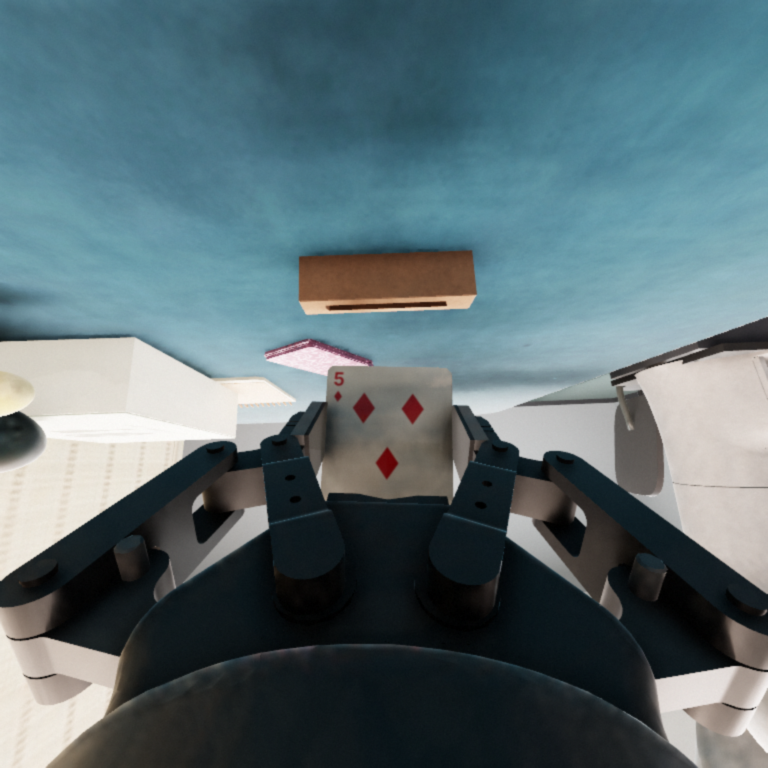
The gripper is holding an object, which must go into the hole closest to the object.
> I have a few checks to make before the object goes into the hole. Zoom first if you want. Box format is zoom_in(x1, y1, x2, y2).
zoom_in(240, 250, 590, 600)
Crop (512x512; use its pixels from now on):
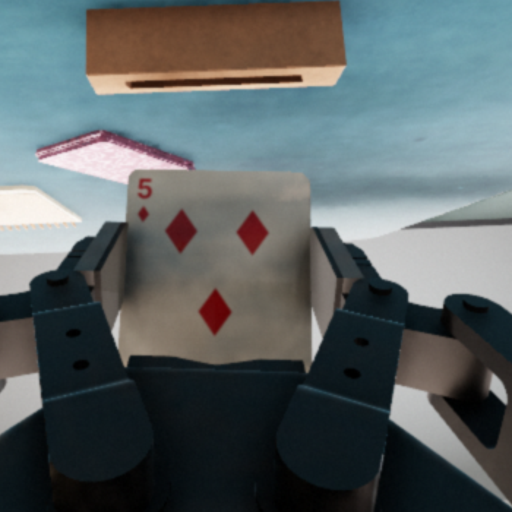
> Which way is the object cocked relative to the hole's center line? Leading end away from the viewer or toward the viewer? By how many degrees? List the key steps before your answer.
If it were straight, the object would be seen about 75° from end-on
It's seen about 76° from end-on
Its rear end leans 76 - 75 = 1° away from the viewer, so its leading end points toward the viewer
So: 1 degree toward
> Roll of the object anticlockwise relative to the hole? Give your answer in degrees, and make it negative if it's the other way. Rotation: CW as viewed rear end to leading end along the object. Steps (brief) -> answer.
Across its leading end, its midline runs from [133, 169] to [307, 173]
Matched to the hole, that would run from [132, 169] to [307, 173]
So it's rolled about 1° anticlockwise
So: 1
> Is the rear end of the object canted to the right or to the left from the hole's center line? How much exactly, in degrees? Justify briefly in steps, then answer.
Leading end at [219, 171]
50 mm back along its center line: [216, 332]
If it were straight, that would be at [227, 332]
The difference has a component of 11.2 px to the left
At about 3.33 px/mm, that's 11.2 / 3.33 = 3.4 mm
Its rear end leans asin(3.4 / 50) = 4° that way, so its leading end points to the right
So: 4 degrees left
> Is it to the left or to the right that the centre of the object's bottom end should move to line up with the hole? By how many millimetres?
0.2 mm left
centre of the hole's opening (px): [215, 81]
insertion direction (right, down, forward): [-0.04, -0.98, 0.21]
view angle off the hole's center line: 65 degrees
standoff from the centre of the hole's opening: 30.2 mm
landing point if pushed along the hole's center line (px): [215, 84]
